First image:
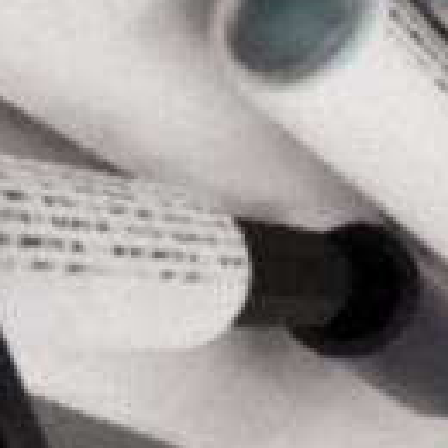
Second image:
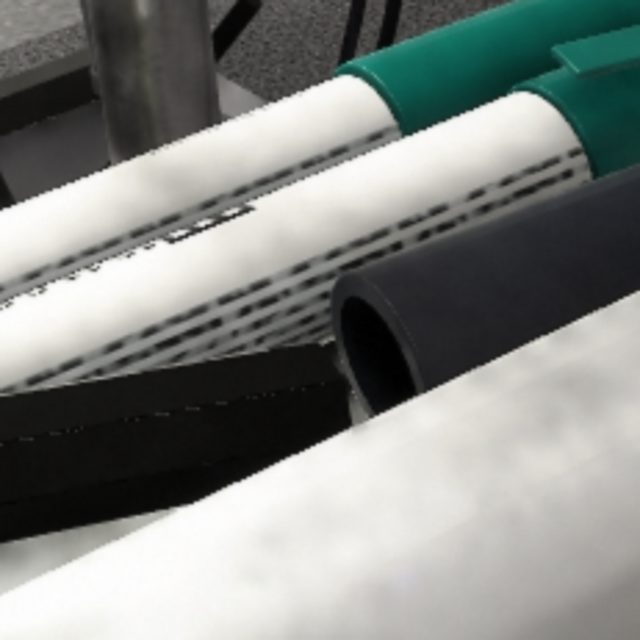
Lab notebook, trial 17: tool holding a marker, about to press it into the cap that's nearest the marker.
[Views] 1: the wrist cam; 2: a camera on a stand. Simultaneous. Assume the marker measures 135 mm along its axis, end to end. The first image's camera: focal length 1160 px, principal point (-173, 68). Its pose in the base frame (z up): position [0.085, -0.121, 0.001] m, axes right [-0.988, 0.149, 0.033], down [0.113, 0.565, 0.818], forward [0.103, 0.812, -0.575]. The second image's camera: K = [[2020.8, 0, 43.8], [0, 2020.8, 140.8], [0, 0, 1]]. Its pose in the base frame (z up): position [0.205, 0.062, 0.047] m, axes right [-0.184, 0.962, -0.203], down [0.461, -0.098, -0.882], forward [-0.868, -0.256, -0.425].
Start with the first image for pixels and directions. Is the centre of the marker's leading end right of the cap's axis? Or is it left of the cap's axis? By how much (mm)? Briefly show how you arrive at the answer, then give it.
Leading end at (301, 278), cap at (345, 288)
Gap along the axis ≈ 9.1 mm
Pushed straight in, it lands at (326, 297)
Its miss has a component of 20.6 px left
Scale that way ≈ 7.26 px/mm
Offset = 20.6 / 7.26 = 2.8 mm
=> left, 2.8 mm
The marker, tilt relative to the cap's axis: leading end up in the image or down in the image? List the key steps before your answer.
Leading end at (301, 278)
50 mm back along its center line: (124, 262)
If it were straight, that would be at (120, 140)
The difference has a component of 110.5 px down in the image
At about 8.41 px/mm, that's 110.5 / 8.41 = 13.1 mm
Its rear end leans asin(13.1 / 50) = 15° that way, so its leading end points up in the image
=> up
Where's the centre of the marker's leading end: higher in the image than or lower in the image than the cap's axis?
lower
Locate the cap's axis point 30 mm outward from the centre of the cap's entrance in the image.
(255, 216)
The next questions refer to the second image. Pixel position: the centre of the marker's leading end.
(315, 408)
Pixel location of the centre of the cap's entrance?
(382, 366)
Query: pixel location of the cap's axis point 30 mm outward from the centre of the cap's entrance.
(112, 476)
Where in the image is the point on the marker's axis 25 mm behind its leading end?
(85, 451)
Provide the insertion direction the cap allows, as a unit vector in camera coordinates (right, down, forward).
[0.91, -0.33, 0.25]
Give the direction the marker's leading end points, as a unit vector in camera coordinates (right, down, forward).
[0.91, -0.11, 0.40]
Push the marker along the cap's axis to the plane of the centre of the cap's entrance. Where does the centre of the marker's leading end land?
(396, 374)
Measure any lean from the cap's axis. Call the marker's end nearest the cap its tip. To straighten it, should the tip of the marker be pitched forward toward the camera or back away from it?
The tip should be pitched forward toward the camera.
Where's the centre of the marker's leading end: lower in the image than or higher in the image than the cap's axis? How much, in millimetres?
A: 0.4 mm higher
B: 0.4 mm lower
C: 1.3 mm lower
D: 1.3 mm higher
C
